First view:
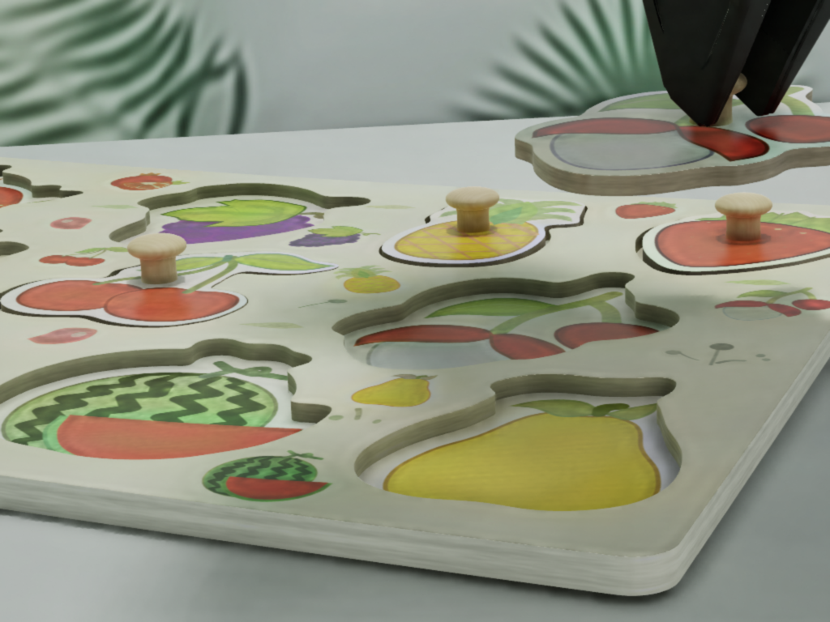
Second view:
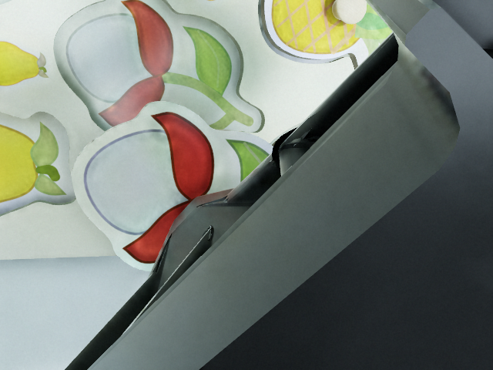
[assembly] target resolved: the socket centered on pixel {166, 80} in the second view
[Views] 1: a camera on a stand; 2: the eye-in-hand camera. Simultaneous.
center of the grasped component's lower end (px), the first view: (691, 144)
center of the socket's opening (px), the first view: (501, 318)
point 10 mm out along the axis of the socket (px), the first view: (500, 270)
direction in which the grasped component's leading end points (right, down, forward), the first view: [0.04, 0.94, 0.34]
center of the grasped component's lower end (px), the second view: (200, 203)
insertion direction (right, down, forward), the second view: [-0.37, -0.17, 0.92]
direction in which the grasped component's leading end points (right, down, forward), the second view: [-0.29, -0.19, 0.94]
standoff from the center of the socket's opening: 36 mm
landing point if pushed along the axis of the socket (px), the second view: (173, 183)
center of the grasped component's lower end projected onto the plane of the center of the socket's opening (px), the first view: (689, 328)
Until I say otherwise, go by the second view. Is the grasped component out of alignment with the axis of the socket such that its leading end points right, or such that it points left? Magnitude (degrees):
right, 5 deg
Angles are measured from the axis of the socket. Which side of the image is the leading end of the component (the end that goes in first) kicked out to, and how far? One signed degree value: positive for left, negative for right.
-5°
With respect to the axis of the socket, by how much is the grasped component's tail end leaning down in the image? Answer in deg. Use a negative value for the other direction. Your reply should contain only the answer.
1
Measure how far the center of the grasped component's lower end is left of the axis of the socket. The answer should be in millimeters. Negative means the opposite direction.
-1
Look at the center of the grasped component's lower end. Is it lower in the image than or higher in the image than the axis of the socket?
lower
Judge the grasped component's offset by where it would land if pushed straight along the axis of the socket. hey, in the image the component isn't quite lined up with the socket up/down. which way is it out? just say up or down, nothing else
down
